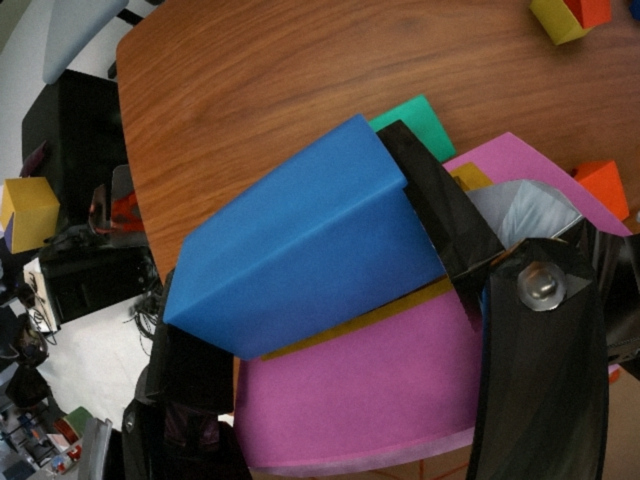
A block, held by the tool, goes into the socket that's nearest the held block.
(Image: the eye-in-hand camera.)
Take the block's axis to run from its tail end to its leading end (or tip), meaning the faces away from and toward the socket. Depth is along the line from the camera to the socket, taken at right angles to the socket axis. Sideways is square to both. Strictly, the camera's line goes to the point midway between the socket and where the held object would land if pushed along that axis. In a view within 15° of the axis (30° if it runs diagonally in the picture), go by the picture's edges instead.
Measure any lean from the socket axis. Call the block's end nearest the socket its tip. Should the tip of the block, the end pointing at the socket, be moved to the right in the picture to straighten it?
No

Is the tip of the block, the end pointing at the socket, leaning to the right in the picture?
Yes

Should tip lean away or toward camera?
toward

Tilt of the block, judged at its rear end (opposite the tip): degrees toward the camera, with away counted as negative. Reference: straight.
5°

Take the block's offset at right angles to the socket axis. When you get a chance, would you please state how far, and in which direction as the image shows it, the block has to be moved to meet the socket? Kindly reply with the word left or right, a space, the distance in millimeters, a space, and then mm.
right 15.1 mm

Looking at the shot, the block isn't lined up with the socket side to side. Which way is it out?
Left

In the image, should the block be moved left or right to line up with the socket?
Right
